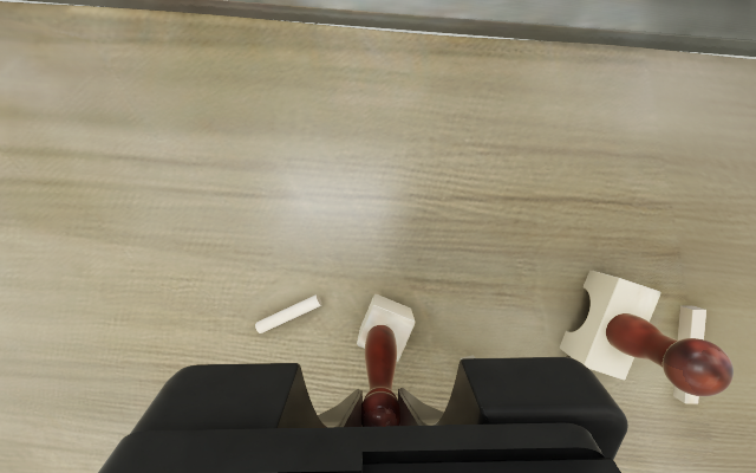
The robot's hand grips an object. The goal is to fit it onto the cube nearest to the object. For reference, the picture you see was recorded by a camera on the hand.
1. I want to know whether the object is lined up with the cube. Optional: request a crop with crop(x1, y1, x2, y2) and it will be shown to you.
crop(270, 280, 430, 440)
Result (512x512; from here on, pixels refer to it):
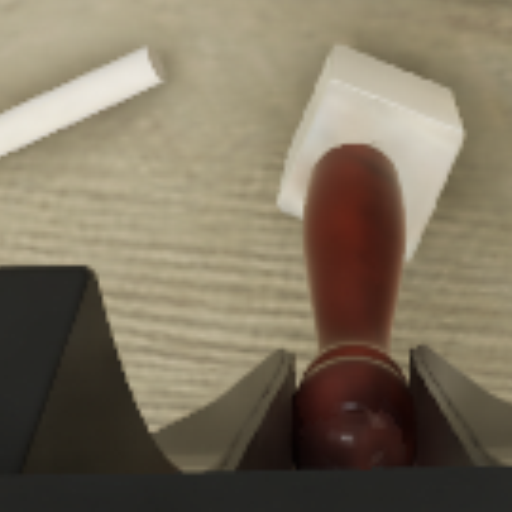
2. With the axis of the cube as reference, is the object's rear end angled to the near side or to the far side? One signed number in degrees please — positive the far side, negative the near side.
+9
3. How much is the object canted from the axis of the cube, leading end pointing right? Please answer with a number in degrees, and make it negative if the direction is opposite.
0
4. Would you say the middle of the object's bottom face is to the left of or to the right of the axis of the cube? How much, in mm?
left, 3.3 mm
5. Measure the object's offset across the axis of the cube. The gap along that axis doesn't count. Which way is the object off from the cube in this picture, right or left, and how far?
Left, 3.3 mm
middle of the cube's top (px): (370, 173)
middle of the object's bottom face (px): (354, 182)
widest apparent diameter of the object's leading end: 91 px
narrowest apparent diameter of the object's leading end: 82 px
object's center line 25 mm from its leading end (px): (355, 259)
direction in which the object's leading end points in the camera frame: [0.00, -0.23, 0.97]
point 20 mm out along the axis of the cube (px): (373, 215)
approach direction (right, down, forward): [0.00, -0.08, 1.00]
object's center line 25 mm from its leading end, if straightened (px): (355, 239)
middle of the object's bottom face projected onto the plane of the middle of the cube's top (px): (354, 175)
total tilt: 9 degrees
